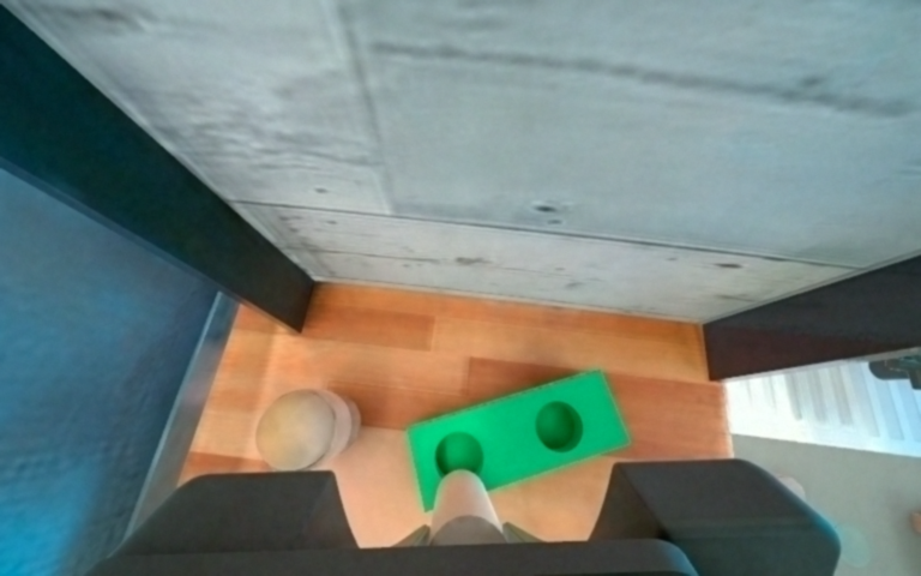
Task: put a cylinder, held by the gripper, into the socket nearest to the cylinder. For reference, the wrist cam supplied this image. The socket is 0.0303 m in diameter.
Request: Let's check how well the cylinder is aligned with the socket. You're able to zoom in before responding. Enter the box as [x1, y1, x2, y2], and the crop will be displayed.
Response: [290, 316, 550, 576]
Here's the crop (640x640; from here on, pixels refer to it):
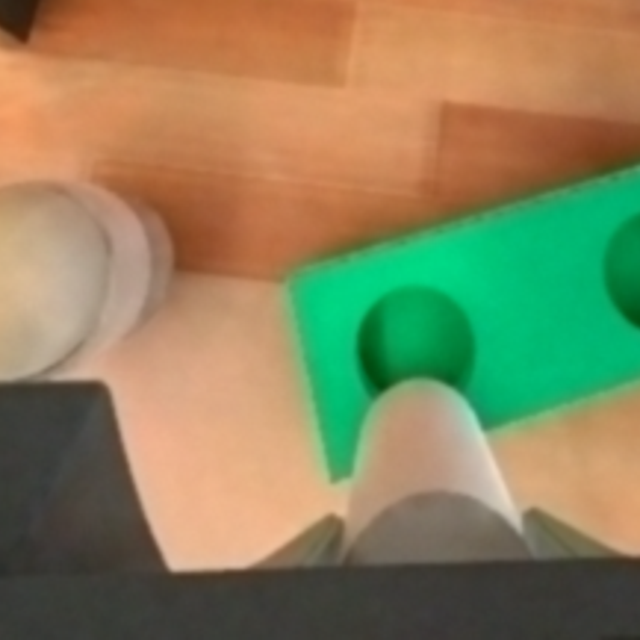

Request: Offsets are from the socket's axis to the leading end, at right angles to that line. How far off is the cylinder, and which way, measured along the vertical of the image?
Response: 20.5 mm toward the bottom

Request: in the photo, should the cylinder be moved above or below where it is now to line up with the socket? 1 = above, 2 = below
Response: 1

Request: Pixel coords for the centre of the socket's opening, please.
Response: (415, 350)

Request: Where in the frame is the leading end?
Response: (420, 448)

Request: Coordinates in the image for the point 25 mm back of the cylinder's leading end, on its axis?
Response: (424, 478)

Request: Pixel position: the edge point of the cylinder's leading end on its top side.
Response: (420, 378)

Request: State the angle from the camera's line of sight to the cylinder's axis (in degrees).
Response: 12.5

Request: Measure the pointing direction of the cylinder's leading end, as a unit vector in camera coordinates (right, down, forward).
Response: [-0.03, 0.34, 0.94]

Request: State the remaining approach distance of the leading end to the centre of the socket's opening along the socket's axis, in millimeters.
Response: Can't tell exactly when looking along the axis: about 0 to 10 mm. A side view would settle it.

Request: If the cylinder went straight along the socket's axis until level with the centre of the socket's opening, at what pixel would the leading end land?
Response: (420, 444)

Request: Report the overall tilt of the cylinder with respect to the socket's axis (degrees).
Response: 1.1
